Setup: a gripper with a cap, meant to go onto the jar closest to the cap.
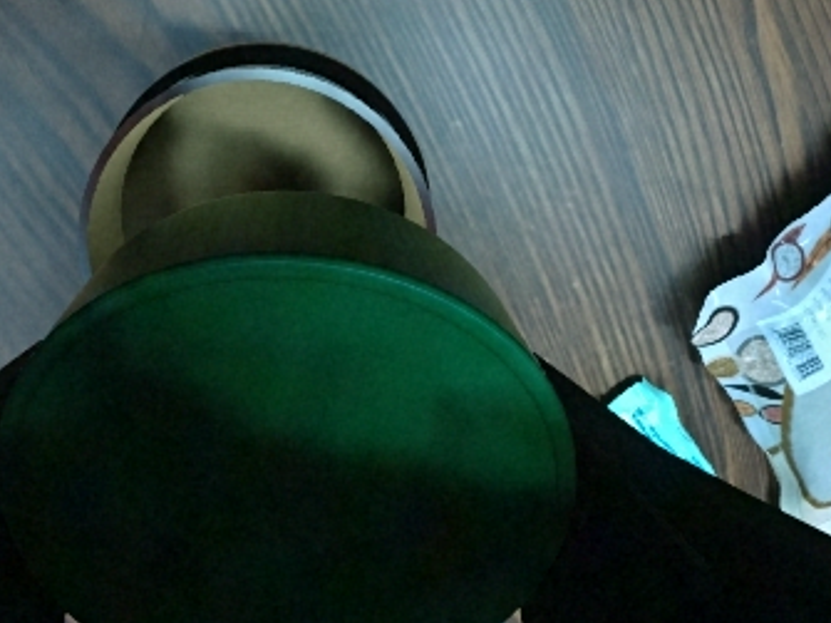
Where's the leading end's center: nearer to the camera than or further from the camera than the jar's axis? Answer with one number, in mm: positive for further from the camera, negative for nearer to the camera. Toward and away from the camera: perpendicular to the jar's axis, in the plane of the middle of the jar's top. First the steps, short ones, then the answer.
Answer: Leading end at [287, 427], jar at [254, 255]
Gap along the axis ≈ 21.9 mm
Pushed straight on, it lands at [289, 357]
Its miss has a component of 99.1 px further from the camera
Scale that way ≈ 5.59 px/mm
Offset = 99.1 / 5.59 = 17.7 mm
Answer: 17.7

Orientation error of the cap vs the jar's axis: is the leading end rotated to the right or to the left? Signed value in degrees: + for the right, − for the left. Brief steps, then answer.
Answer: Leading end at [287, 427]
20 mm back along its center line: [283, 521]
If it were straight, that would be at [286, 519]
The difference has a component of 3.1 px to the left
At about 8.81 px/mm, that's 3.1 / 8.81 = 0.4 mm
Its rear end leans asin(0.4 / 20) = 1° that way, so its leading end points to the right
Answer: 1

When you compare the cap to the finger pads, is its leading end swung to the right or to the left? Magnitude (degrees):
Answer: 0°
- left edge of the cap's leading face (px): [54, 397]
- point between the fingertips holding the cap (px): [290, 385]
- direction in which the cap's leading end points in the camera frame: [-0.01, -0.23, 0.97]
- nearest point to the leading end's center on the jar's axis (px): [244, 307]
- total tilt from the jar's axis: 1°
